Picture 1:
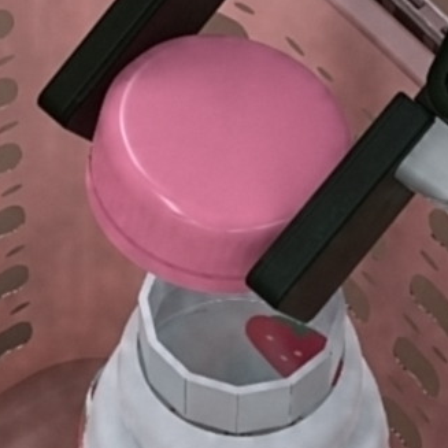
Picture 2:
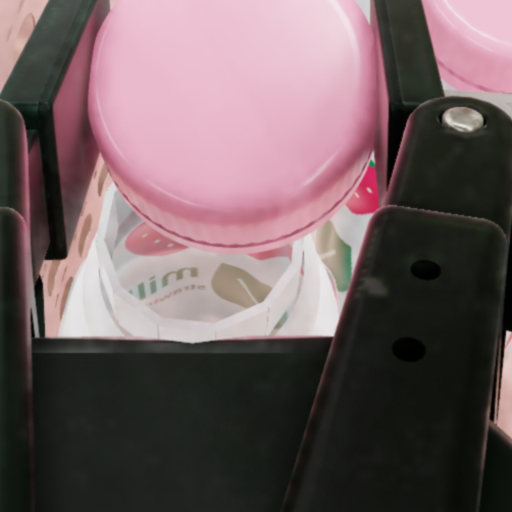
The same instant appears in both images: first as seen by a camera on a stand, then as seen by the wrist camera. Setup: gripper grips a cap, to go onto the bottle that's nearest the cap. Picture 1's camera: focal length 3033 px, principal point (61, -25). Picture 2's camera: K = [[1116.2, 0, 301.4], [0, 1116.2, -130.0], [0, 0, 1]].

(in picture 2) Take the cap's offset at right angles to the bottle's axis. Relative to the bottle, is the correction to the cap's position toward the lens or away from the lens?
Toward the lens
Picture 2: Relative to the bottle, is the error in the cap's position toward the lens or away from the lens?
Away from the lens
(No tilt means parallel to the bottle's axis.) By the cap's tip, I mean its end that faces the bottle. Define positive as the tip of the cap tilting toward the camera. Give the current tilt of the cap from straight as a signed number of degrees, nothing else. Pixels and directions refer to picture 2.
-9.9
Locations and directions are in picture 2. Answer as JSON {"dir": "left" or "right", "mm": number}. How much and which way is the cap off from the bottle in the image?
{"dir": "right", "mm": 5.5}
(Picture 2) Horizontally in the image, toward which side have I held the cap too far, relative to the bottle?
The right.
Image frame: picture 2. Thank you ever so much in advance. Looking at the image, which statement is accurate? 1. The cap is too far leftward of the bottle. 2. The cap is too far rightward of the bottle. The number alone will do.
2
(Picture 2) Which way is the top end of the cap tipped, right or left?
It's tipped left.
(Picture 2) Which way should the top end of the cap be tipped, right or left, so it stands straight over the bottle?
It should be tipped right.
